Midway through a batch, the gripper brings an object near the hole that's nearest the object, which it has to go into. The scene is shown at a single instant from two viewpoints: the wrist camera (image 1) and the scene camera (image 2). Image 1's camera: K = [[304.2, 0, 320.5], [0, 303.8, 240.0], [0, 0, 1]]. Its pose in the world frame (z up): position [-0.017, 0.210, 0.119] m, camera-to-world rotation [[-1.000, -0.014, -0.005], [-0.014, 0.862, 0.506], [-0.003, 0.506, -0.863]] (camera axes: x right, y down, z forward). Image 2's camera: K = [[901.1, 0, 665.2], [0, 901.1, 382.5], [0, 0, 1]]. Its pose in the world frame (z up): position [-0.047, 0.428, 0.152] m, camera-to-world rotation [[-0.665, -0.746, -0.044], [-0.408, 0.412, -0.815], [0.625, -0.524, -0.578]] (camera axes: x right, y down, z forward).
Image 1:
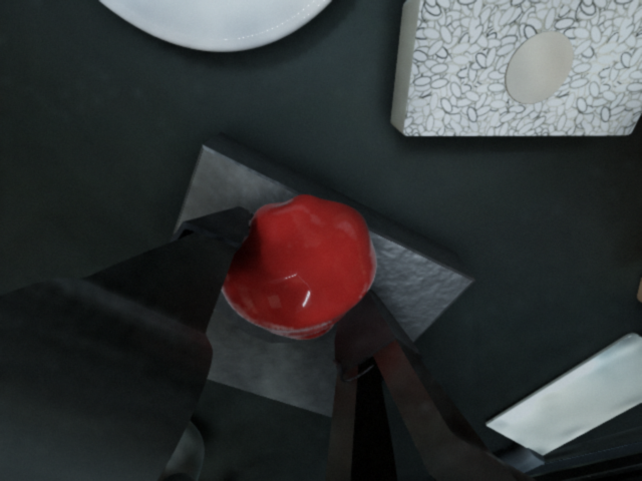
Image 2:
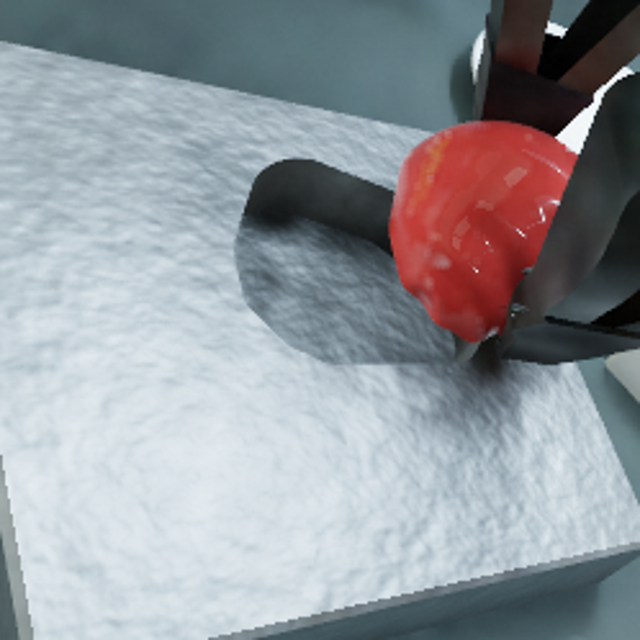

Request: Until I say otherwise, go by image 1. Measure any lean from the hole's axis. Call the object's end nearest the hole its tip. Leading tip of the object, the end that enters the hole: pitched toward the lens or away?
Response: Away
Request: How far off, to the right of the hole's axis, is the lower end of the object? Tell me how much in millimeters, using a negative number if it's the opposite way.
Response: 8
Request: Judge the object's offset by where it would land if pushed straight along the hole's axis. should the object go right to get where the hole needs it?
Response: no
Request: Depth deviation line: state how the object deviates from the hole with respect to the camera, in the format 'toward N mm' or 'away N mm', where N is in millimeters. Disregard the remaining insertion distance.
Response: toward 23 mm
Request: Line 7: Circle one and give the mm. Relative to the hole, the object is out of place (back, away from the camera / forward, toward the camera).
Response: Forward, toward the camera, 23 mm
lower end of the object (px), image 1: (301, 265)
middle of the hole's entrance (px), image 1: (273, 295)
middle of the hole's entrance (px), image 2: (369, 269)
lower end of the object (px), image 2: (491, 257)
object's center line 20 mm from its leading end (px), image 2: (549, 206)
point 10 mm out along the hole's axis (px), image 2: (391, 238)
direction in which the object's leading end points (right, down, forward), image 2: [-0.70, 0.45, 0.56]
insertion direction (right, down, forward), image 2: [-0.63, 0.52, 0.58]
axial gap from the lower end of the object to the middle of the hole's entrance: 8 mm
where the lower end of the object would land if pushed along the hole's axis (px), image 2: (472, 280)
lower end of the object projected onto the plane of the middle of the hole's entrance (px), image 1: (302, 252)
